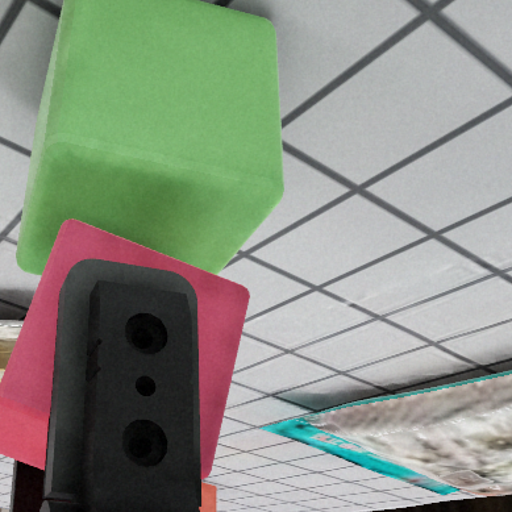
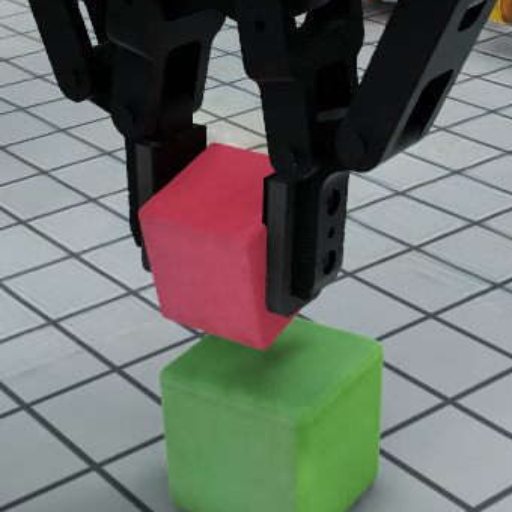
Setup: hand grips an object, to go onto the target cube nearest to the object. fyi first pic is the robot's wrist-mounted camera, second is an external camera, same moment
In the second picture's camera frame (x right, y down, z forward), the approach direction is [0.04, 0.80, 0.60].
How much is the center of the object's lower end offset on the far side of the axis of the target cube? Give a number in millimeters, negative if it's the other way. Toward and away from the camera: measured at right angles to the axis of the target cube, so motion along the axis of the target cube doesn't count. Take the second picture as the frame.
+2.8
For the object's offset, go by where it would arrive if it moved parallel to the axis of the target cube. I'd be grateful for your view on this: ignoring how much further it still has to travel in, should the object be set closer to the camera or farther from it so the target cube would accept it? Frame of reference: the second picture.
closer
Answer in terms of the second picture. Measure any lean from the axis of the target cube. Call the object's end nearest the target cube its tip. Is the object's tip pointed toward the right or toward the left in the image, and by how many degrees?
Toward the right, 5°
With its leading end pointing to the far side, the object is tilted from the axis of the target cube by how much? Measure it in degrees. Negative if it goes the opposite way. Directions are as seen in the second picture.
+11
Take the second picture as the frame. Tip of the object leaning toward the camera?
No
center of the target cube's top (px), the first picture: (133, 242)
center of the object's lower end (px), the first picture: (132, 292)
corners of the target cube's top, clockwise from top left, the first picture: (50, 149), (284, 201), (191, 307), (16, 274)
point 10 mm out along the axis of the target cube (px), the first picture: (131, 281)
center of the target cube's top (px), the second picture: (272, 353)
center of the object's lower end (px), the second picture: (246, 297)
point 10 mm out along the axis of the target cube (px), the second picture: (271, 323)
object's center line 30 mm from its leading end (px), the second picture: (232, 208)
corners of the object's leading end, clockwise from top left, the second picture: (229, 246), (332, 276), (265, 354), (160, 319)
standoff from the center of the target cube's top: 16.8 mm
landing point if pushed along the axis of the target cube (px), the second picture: (248, 349)
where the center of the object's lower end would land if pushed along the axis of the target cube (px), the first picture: (137, 223)
